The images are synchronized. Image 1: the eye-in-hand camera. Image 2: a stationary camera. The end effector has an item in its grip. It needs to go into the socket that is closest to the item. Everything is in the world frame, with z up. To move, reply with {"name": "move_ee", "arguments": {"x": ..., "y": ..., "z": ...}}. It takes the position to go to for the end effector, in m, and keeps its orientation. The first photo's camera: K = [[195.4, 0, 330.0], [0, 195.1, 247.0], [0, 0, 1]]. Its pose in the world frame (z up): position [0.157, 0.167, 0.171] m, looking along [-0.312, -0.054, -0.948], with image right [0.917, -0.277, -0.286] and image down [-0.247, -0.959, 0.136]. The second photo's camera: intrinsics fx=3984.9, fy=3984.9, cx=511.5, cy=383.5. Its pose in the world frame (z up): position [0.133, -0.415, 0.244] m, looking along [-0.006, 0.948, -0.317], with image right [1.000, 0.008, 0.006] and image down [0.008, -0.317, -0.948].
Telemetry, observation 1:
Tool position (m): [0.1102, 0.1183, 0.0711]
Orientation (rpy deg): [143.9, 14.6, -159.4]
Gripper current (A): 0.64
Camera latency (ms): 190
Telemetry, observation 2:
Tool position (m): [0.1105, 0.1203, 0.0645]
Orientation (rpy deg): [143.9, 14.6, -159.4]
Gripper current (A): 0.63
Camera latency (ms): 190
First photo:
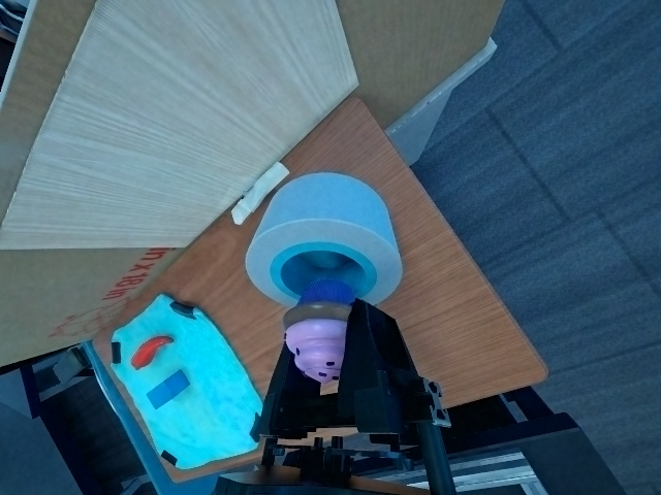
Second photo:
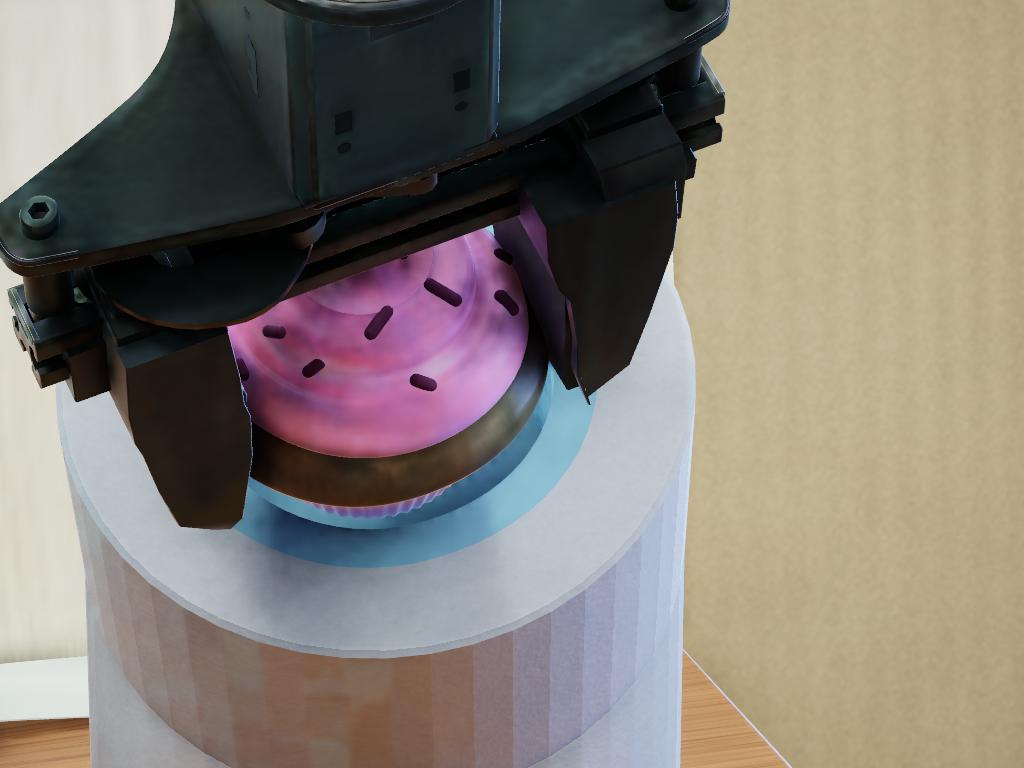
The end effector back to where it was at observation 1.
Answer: {"name": "move_ee", "arguments": {"x": 0.1102, "y": 0.1183, "z": 0.0711}}
